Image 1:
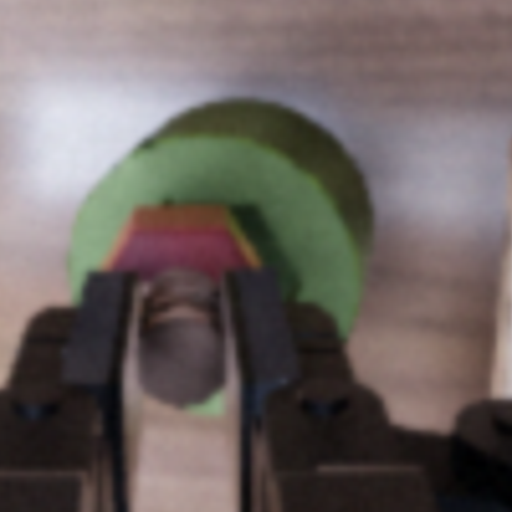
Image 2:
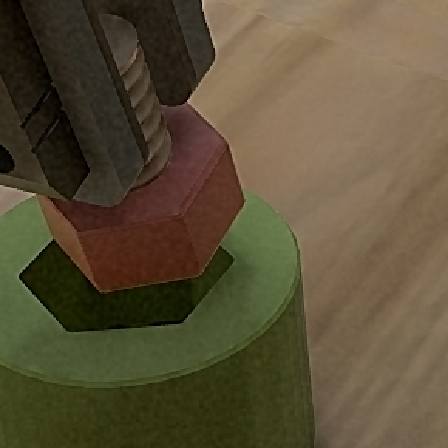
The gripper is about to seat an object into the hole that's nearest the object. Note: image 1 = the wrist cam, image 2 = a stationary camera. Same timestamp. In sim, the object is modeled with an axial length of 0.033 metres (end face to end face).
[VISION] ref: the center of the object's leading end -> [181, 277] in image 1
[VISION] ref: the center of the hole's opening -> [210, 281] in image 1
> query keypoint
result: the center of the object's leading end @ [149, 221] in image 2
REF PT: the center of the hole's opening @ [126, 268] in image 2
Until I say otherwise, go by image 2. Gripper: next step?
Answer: Swing the object's rear end 8 degrees to the right and 10 degrees away from the viewer, pivoting on its leading end. Move the object 3.9 mm to the left and 1.0 mm toward the viewer. Then push it straight in.
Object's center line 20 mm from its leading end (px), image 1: [181, 328]
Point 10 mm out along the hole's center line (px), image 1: [196, 303]
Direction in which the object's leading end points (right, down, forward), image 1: [-0.02, -0.24, 0.97]
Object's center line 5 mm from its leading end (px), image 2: [140, 196]
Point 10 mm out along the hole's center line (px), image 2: [117, 207]
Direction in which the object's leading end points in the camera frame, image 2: [0.22, 0.69, 0.69]
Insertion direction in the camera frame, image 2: [0.10, 0.82, 0.56]
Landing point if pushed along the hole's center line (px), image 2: [154, 259]
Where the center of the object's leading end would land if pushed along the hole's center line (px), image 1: [190, 264]
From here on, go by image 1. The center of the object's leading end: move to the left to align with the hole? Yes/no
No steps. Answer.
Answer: No
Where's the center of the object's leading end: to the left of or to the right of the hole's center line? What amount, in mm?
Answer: Left, 3.1 mm
